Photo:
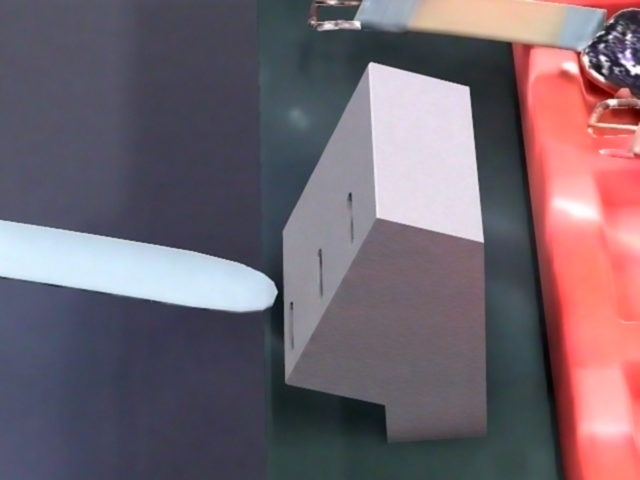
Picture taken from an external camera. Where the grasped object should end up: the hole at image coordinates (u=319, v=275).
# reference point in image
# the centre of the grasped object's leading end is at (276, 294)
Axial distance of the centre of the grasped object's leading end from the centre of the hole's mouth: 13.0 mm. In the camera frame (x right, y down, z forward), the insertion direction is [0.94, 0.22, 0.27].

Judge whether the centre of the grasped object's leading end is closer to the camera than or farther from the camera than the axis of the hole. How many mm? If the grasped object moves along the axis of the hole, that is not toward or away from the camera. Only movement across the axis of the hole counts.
7.3 mm closer

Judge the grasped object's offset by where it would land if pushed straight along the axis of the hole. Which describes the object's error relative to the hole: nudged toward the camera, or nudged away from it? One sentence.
It's nudged toward the camera.

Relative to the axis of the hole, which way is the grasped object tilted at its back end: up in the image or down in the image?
down

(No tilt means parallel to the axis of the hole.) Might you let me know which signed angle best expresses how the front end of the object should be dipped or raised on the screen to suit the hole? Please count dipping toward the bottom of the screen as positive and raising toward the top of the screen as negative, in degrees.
+3°

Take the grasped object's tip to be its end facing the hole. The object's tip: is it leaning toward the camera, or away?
toward

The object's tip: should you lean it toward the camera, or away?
away

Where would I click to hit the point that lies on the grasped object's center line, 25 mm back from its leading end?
(188, 280)

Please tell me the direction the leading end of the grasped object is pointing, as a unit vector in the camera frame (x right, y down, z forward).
[0.96, 0.17, 0.22]

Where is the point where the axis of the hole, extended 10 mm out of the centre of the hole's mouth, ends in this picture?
(286, 268)

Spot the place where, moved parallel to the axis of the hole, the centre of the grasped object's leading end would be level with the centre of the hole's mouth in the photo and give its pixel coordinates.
(320, 304)
